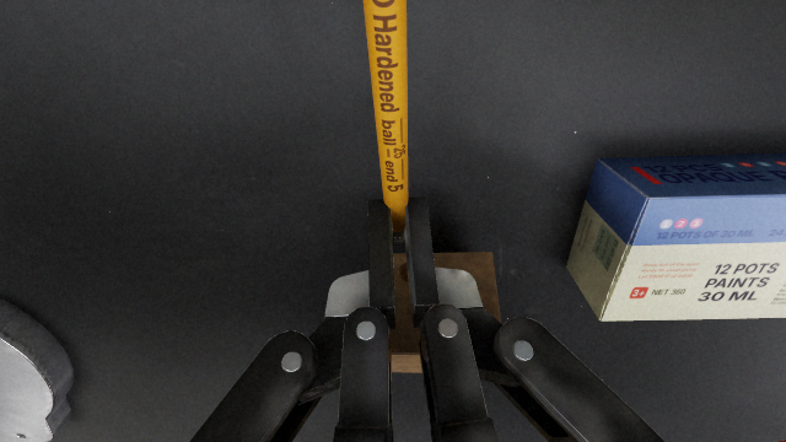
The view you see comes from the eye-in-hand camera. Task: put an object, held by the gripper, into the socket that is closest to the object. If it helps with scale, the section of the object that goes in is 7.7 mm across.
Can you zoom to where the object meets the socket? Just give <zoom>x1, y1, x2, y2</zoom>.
<zoom>330, 190, 460, 320</zoom>
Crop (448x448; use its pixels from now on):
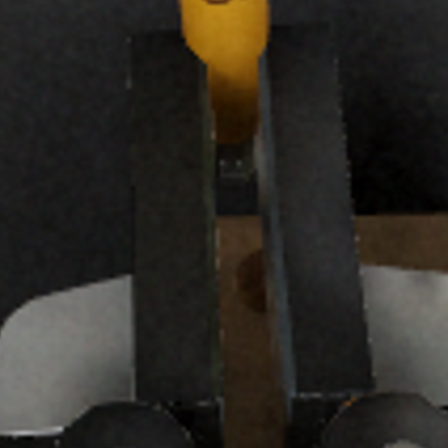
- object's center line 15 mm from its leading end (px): (228, 92)
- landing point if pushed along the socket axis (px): (255, 294)
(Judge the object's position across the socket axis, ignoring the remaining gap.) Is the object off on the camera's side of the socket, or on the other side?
the camera's side
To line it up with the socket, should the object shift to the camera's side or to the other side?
the other side
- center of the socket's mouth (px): (271, 280)
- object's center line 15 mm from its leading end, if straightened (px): (220, 92)
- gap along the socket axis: 32.5 mm
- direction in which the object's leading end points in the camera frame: [0.04, 0.54, 0.84]
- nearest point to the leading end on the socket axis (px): (252, 153)
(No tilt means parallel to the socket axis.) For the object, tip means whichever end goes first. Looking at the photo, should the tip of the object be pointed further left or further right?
It should be pointed further right.
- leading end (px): (233, 168)
